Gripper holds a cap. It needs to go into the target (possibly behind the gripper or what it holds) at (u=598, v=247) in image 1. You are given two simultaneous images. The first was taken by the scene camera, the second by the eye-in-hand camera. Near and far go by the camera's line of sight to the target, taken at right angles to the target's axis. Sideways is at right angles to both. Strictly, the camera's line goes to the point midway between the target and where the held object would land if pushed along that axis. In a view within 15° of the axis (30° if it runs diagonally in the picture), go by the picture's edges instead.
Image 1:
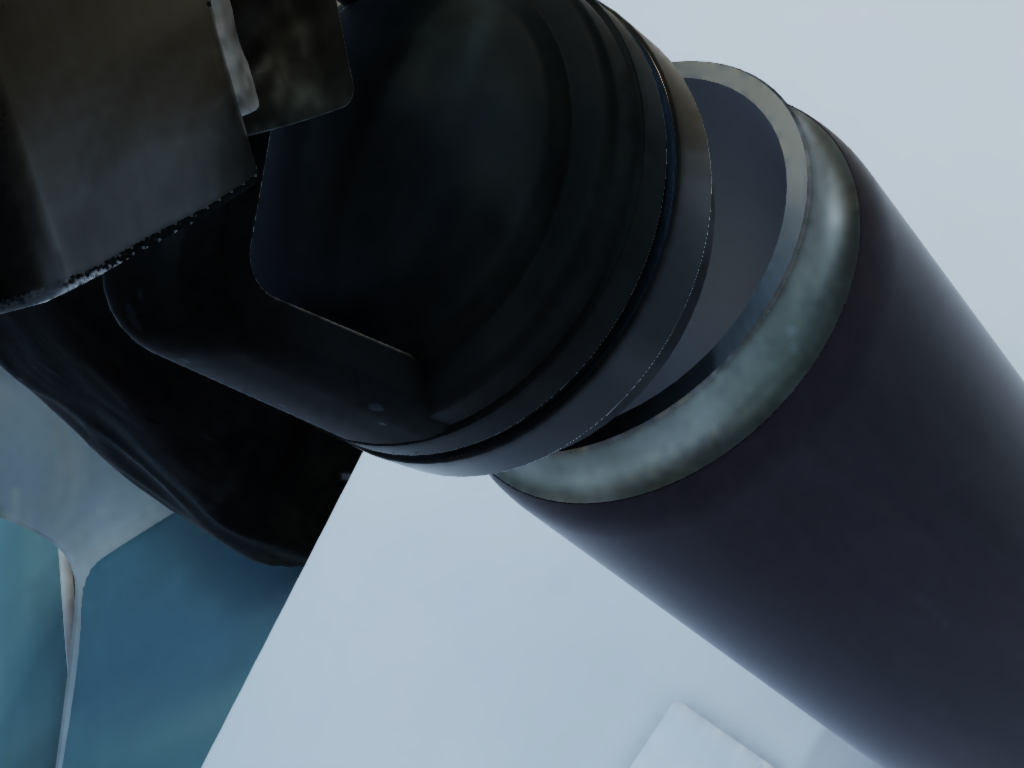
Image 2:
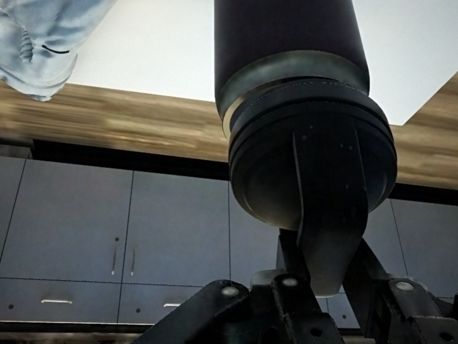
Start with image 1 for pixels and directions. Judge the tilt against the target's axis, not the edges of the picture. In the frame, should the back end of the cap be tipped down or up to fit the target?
up

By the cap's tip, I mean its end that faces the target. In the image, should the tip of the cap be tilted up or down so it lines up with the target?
down

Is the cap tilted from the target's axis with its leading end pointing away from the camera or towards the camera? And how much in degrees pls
away, 10.5°

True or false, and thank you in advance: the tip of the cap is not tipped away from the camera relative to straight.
False

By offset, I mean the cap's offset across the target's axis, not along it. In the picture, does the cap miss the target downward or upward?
It misses downward in the picture.

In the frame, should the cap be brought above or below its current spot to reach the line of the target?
Above
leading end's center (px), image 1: [524, 254]
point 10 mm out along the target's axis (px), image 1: [566, 215]
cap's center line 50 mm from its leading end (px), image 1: [316, 136]
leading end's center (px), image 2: [305, 135]
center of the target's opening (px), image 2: [294, 124]
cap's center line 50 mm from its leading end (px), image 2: [316, 216]
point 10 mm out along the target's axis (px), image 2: [295, 140]
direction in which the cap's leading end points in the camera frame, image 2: [0.04, -0.75, 0.66]
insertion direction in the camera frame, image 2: [-0.02, -0.88, 0.48]
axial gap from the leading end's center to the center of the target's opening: 0.0134 m
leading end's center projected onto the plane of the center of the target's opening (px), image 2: [303, 114]
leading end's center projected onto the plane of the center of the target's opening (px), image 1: [568, 296]
